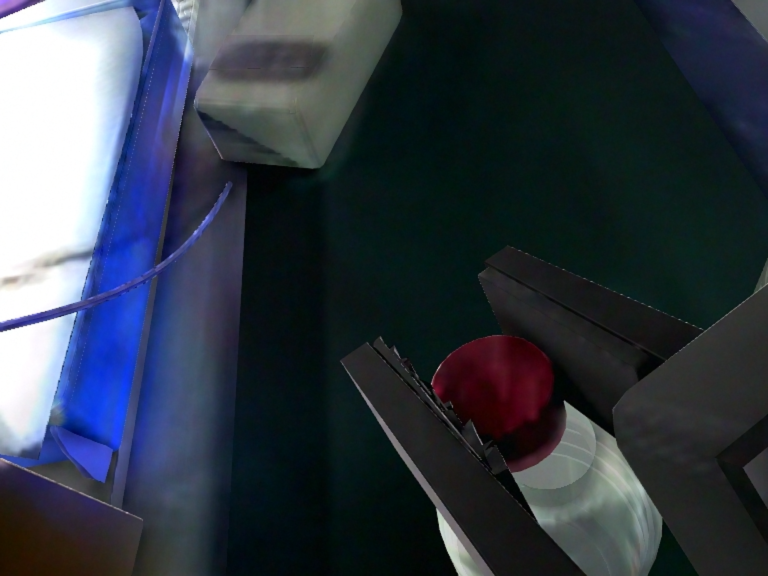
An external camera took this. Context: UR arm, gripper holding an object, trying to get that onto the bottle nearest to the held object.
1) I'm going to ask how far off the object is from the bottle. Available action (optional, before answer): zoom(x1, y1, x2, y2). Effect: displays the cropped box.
zoom(390, 246, 720, 576)
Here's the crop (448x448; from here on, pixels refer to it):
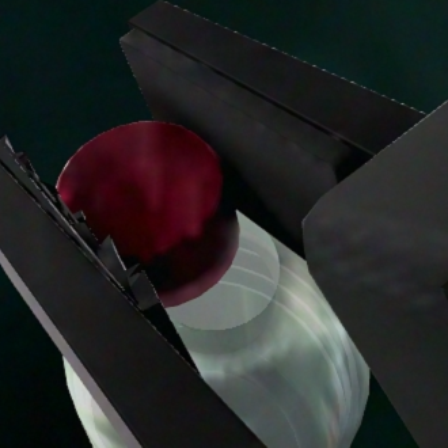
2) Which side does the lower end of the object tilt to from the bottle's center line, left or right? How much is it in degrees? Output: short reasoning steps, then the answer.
Lower end at (156, 238)
10 mm back along its center line: (142, 200)
If it were straight, that would be at (152, 209)
The difference has a component of 9.5 px left
At about 6.94 px/mm, that's 9.5 / 6.94 = 1.4 mm
Its upper end leans asin(1.4 / 10) = 8° that way, so its lower end points right
Answer: right, 8°
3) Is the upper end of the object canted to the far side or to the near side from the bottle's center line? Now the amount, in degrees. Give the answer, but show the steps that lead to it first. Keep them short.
Lower end at (156, 238)
10 mm back along its center line: (142, 200)
If it were straight, that would be at (152, 209)
The difference has a component of 10.3 px to the far side
At about 6.2 px/mm, that's 10.3 / 6.2 = 1.7 mm
Its upper end leans asin(1.7 / 10) = 10° that way, so its lower end points to the near side
Answer: far side, 10°
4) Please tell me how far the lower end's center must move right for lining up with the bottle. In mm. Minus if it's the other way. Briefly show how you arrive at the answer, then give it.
Lower end at (156, 238), bottle at (207, 262)
Gap along the axis ≈ 9.8 mm
Pushed straight on, it lands at (160, 264)
Its miss has a component of 47.7 px left
Scale that way ≈ 6.3 px/mm
Offset = 47.7 / 6.3 = 7.6 mm
Answer: 7.6
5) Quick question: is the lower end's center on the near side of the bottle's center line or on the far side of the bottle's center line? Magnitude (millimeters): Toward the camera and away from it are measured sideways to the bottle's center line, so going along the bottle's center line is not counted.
0.0 mm
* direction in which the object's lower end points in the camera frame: [0.33, 0.70, 0.64]
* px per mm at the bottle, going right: 6.4
